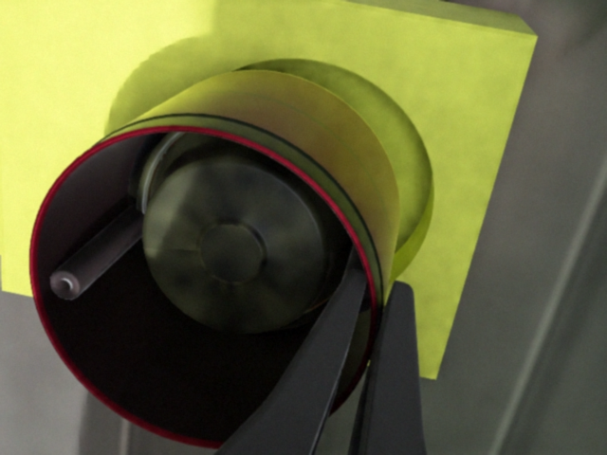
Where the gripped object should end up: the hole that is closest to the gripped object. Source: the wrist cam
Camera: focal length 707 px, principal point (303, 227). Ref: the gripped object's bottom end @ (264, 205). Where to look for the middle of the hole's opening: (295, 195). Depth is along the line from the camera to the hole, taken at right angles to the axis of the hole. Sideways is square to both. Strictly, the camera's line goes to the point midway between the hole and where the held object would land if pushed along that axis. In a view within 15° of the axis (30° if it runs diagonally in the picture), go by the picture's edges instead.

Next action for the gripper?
Tilt the gripped object's tail end 5° to the right, pivoting on its leading end. Shift the gripped object 6.1 mm to the right and 3.1 mm nearer to the camera. Then push it straight in.
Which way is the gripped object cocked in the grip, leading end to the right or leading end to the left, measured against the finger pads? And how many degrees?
0°
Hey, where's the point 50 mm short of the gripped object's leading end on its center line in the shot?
(196, 301)
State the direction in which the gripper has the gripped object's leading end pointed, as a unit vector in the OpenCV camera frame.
[0.20, -0.38, 0.91]
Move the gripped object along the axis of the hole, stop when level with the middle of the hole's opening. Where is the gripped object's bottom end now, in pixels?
(268, 197)
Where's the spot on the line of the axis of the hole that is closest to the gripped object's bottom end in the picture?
(292, 203)
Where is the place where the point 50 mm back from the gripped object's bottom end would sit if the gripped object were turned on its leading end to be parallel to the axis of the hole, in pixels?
(215, 314)
